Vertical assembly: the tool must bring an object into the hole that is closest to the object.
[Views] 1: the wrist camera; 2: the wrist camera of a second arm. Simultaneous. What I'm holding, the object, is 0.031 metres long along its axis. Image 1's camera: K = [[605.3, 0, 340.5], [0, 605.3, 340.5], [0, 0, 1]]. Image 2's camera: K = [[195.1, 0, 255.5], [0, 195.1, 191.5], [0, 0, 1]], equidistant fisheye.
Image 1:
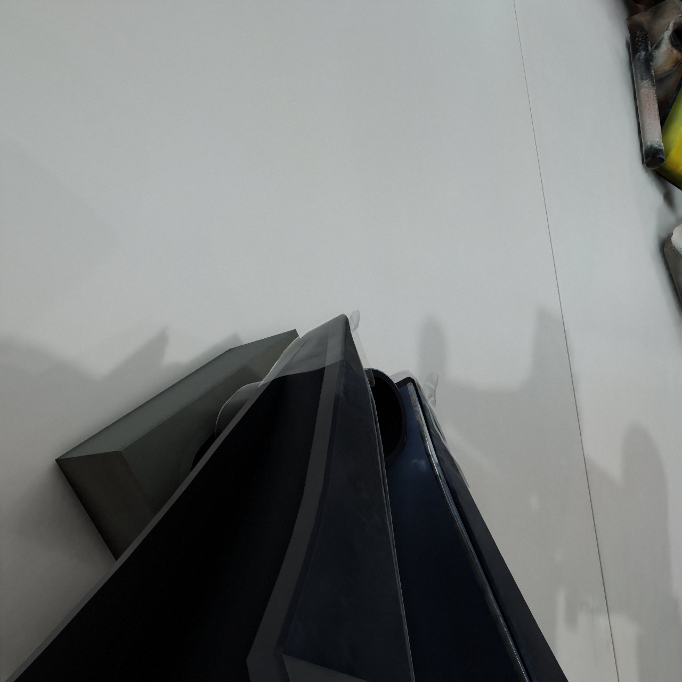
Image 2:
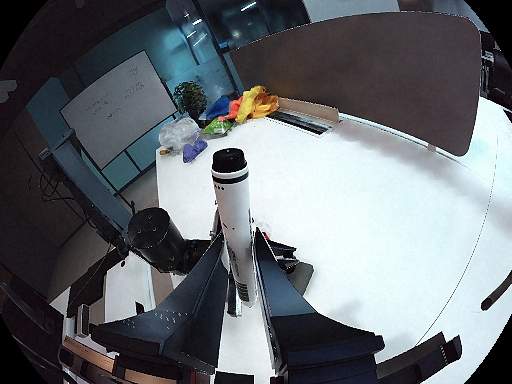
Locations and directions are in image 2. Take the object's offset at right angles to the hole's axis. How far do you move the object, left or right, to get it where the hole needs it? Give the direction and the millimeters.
7 mm left

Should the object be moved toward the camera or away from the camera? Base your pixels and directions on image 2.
toward the camera

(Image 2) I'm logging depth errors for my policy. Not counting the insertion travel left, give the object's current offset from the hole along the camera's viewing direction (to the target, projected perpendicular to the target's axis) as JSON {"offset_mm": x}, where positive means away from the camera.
{"offset_mm": 3}
